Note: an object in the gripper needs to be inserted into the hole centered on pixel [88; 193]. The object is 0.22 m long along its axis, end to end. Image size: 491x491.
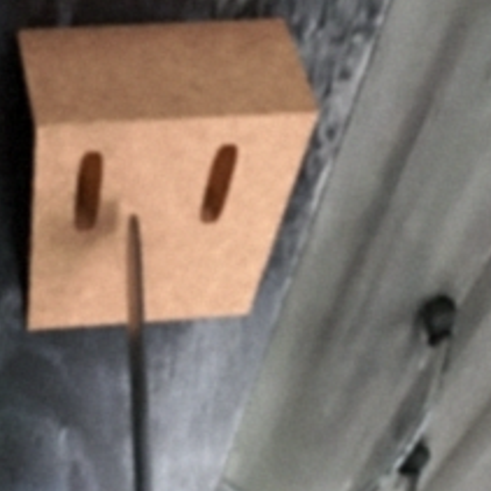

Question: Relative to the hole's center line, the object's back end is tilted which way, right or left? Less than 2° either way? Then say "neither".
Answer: left

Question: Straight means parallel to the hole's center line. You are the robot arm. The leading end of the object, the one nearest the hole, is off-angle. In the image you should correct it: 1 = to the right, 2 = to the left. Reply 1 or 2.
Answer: 2

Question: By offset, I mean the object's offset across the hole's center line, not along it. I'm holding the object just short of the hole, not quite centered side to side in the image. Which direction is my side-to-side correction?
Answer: Leftward.

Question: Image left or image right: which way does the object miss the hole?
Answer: Image right

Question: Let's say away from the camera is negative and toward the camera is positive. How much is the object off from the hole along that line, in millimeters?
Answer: -8.6 mm

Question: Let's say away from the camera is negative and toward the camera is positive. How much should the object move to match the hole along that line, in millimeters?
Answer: +8.6 mm
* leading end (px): (131, 223)
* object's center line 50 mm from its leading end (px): (138, 363)
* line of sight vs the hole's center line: 37°
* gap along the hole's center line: 6.1 mm
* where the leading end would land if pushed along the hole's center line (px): (128, 208)
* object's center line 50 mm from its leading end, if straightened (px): (164, 362)
